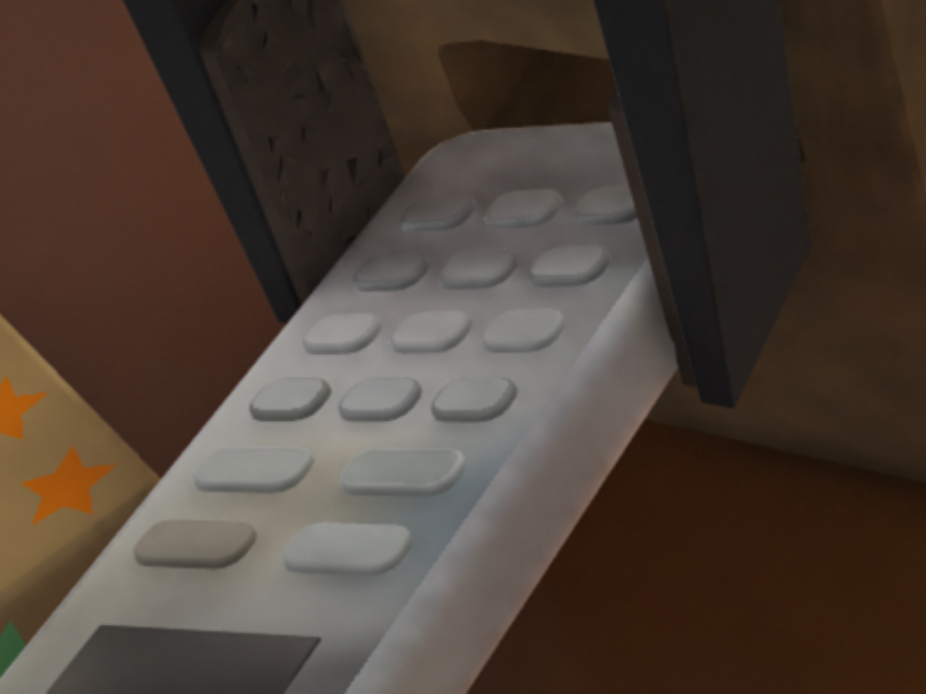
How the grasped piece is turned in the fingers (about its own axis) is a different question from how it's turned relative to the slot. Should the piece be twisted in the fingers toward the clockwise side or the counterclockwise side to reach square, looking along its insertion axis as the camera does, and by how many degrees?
the clockwise side, 12 degrees
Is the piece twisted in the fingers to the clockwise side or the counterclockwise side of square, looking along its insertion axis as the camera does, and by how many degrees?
the counterclockwise side, 12 degrees
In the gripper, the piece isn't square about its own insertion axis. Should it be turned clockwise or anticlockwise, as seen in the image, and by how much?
clockwise, 12°
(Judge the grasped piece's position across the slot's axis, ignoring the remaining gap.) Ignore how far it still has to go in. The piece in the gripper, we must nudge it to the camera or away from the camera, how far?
To the camera, 4 mm.
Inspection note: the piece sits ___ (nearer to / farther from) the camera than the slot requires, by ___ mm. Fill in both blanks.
Farther from, 4 mm
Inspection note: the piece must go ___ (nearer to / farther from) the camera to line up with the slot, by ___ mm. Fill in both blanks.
Nearer to, 4 mm
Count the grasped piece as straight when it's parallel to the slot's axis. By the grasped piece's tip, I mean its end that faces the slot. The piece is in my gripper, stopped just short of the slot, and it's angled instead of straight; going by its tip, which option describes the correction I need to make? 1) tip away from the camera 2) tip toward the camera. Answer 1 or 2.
2
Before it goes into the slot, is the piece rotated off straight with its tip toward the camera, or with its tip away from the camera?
It's rotated with its tip away from the camera.
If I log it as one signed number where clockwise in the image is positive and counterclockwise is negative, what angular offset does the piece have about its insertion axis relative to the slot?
-9°
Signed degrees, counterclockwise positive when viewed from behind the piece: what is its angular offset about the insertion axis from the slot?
+9
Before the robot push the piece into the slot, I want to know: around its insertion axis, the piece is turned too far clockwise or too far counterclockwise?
Too far counterclockwise
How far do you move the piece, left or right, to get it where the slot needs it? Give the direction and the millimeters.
2 mm left
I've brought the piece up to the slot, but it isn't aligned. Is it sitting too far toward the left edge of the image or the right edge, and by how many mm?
The right edge, 2 mm
